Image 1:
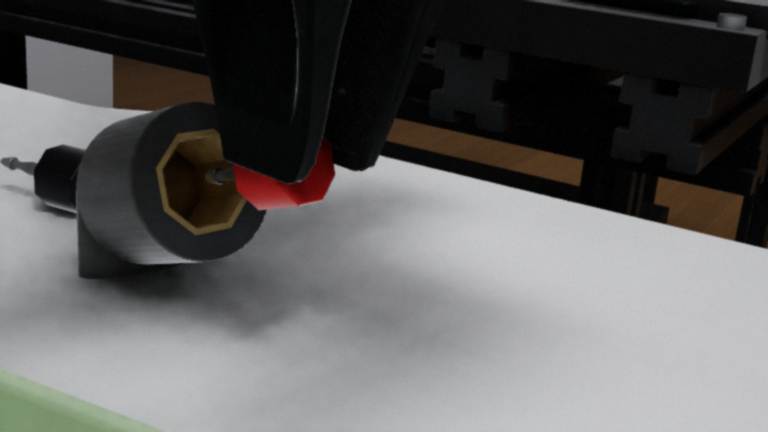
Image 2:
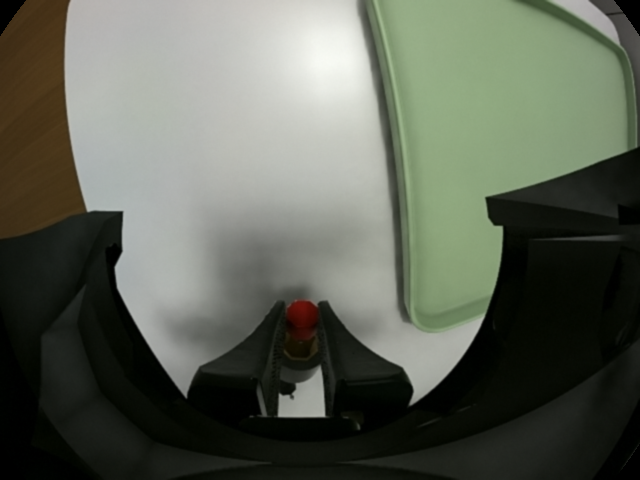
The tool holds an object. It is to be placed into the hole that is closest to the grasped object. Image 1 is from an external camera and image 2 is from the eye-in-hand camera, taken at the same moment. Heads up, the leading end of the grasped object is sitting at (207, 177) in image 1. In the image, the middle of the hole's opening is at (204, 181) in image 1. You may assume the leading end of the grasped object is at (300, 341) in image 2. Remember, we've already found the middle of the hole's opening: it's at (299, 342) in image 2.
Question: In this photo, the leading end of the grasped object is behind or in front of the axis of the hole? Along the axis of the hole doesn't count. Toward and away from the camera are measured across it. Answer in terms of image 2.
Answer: In front
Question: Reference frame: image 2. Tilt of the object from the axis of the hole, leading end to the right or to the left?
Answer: Right
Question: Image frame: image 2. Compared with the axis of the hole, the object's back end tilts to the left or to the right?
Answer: Left
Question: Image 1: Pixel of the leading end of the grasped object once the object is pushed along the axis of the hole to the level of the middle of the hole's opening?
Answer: (202, 178)
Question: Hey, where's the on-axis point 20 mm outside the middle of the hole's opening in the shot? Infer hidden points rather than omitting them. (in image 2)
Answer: (304, 327)
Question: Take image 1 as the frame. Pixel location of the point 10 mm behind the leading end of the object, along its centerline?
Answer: (234, 173)
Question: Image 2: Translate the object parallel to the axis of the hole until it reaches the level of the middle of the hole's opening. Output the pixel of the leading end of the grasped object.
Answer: (299, 343)
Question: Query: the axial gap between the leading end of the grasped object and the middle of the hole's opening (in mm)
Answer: 2.4
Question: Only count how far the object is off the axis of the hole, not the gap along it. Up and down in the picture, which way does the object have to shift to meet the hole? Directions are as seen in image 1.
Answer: Down
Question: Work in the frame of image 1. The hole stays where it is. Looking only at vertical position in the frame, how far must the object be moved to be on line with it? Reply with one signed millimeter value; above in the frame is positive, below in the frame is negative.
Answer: -0.8 mm
